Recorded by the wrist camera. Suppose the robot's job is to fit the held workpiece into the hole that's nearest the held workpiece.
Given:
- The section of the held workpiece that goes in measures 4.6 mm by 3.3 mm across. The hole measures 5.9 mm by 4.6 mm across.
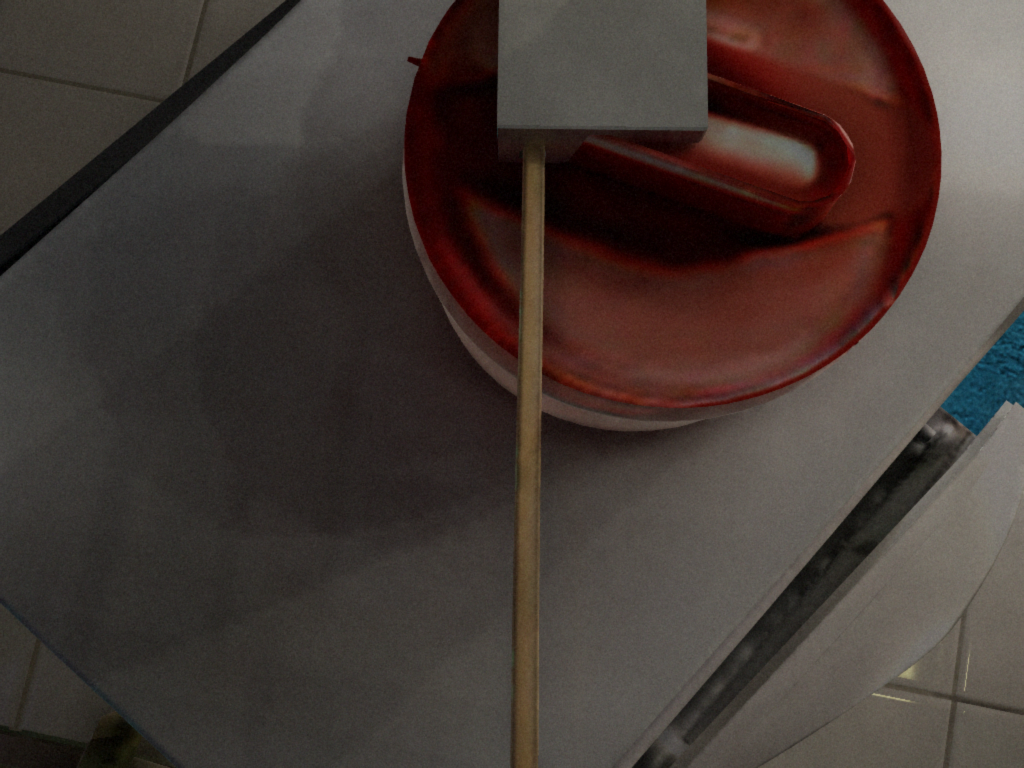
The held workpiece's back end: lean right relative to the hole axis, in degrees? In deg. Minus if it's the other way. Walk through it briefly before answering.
Leading end at x=534, y=148
50 mm back along its center line: x=531, y=373
If it were straight, that would be at x=531, y=380
The difference has a component of 0.3 px left
At about 4.95 px/mm, that's 0.3 / 4.95 = 0.1 mm
Its back end leans asin(0.1 / 50) = 0° that way
So: 0
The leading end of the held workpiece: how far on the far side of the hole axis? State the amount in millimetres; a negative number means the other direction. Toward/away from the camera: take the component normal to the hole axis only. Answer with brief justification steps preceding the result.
Leading end at x=534, y=148, hole at x=532, y=154
Gap along the axis ≈ 1.2 mm
Pushed straight in, it lands at x=534, y=142
Its miss has a component of 11.5 px closer to the camera
Scale that way ≈ 1.82 px/mm
Offset = 11.5 / 1.82 = 6.3 mm
So: -6.3
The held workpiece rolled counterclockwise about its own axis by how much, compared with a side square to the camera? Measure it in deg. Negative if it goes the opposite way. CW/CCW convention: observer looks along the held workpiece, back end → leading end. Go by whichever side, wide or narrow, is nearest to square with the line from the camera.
-8
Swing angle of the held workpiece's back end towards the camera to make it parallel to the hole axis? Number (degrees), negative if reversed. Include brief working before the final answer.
If it were straight, the held workpiece would be seen about 68° from end-on
It's seen about 60° from end-on
Its back end leans 68 - 60 = 8° closer to the camera, so its leading end points farther from the camera
So: -8
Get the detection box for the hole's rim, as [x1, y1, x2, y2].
[519, 150, 545, 158]
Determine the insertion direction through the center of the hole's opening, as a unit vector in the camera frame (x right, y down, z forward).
[0.01, -0.99, 0.13]
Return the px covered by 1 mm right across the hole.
4.5
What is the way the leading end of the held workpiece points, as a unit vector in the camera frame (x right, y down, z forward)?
[0.02, -0.96, 0.26]
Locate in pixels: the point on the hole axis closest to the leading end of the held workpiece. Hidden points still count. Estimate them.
x=532, y=159
